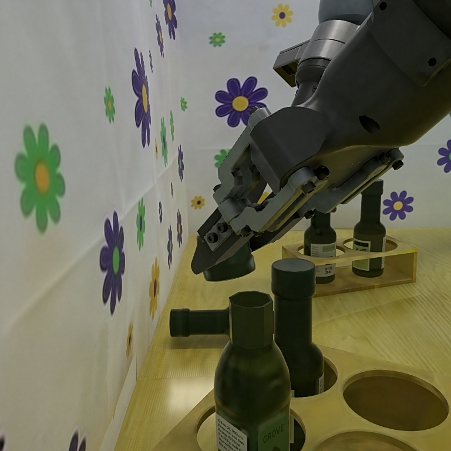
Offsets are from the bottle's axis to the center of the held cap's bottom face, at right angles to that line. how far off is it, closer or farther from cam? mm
farther, 10 mm
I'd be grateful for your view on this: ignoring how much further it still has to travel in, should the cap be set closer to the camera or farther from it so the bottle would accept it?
closer
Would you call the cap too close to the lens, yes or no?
No
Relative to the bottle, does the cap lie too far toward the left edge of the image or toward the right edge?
It lies too far toward the left edge.
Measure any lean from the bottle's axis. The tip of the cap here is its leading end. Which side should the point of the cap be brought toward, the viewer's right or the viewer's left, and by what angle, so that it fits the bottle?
The viewer's left, 11°
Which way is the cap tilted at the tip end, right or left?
Right
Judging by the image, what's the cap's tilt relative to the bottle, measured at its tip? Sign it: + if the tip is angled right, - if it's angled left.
11°
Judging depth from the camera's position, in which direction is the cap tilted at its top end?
Away from the camera's position
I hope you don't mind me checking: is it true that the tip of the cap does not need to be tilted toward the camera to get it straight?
Yes
